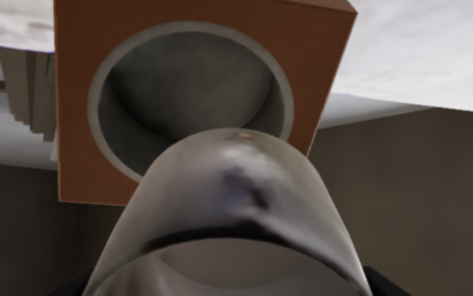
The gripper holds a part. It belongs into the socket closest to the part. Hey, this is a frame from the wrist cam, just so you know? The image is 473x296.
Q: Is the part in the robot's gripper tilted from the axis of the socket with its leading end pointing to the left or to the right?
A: Right

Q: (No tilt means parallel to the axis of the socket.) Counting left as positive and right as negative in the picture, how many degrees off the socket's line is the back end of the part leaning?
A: 5°

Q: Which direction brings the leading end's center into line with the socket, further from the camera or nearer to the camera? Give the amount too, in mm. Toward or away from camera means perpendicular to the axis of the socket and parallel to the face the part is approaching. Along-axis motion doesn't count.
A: 8.8 mm nearer

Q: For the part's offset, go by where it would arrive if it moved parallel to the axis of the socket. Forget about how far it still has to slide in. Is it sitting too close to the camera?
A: No

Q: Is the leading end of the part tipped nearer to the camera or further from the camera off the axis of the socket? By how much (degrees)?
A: 11° further

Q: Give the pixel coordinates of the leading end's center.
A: (234, 212)

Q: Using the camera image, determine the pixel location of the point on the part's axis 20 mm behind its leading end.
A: (232, 256)

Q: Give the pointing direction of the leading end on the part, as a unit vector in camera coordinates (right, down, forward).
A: [-0.02, -0.41, 0.91]

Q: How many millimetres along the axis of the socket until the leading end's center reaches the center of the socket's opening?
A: 39.9 mm

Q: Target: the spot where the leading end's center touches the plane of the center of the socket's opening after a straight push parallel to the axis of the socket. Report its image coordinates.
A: (224, 136)

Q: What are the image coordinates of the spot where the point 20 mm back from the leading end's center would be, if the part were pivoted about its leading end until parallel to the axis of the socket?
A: (240, 266)
